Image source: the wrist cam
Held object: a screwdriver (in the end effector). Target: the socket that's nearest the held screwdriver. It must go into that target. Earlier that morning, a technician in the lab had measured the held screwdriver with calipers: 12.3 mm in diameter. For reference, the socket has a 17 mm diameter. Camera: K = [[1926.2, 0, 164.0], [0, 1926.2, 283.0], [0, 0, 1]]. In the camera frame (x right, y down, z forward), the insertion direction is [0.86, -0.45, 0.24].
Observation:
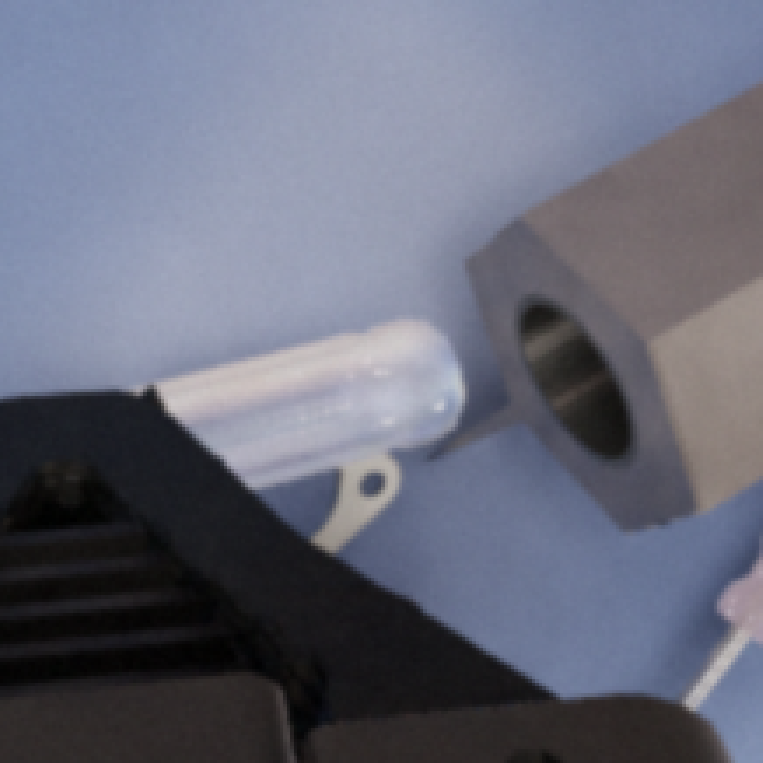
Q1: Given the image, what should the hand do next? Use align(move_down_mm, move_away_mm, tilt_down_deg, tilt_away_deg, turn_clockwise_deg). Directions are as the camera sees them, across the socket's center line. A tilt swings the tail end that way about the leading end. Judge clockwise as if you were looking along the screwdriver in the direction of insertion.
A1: align(6.8, -3.8, 14, 1, 0)
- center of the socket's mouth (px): [574, 381]
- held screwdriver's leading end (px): [452, 370]
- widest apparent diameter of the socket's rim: 176 px
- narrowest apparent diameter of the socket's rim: 68 px
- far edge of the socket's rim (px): [545, 396]
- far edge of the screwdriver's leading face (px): [437, 380]
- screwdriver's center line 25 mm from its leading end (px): [215, 433]
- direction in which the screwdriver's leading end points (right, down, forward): [0.95, -0.23, 0.22]
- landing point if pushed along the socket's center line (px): [526, 329]
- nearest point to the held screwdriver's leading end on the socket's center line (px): [500, 424]
